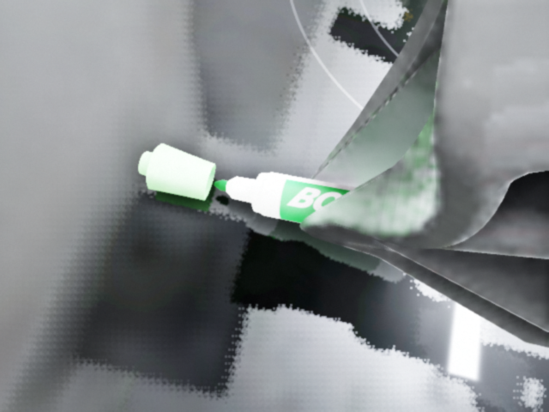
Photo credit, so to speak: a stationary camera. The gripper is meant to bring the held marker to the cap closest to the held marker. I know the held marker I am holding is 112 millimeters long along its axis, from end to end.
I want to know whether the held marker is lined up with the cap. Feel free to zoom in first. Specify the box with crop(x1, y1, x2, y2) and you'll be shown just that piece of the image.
crop(180, 130, 290, 240)
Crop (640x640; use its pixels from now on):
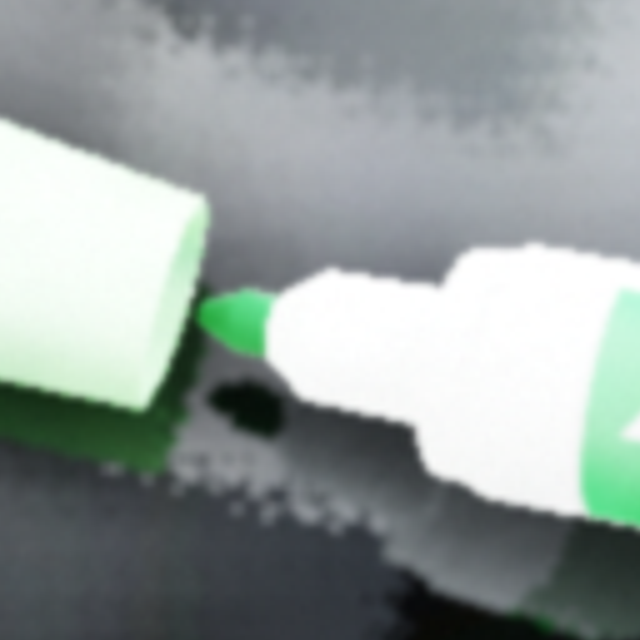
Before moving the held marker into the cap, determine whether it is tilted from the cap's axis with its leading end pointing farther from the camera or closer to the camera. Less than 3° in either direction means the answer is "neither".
farther
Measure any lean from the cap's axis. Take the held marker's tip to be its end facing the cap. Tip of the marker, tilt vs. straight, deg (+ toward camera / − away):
-17°
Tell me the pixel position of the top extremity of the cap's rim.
(201, 207)
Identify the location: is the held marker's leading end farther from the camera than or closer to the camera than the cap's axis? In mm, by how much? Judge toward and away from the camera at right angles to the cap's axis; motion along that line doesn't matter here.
Unclear from this view: probably between 6 mm closer and 5 mm farther. A closer look or another angle would help.
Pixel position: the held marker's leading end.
(201, 313)
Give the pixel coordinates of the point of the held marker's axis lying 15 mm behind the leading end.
(401, 351)
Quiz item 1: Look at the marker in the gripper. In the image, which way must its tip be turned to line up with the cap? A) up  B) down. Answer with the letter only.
A
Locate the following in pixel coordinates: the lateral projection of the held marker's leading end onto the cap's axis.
(202, 312)
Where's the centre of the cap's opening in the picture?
(173, 304)
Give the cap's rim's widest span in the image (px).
199
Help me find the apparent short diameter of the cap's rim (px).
29
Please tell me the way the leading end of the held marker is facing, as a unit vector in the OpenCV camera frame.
[-0.95, -0.19, 0.24]
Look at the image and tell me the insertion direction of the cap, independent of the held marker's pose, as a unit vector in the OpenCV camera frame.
[-0.96, -0.28, -0.06]
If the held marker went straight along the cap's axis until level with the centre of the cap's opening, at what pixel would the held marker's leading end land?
(172, 304)
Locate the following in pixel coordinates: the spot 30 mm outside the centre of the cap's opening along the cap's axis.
(580, 423)
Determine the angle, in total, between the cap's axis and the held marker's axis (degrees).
18
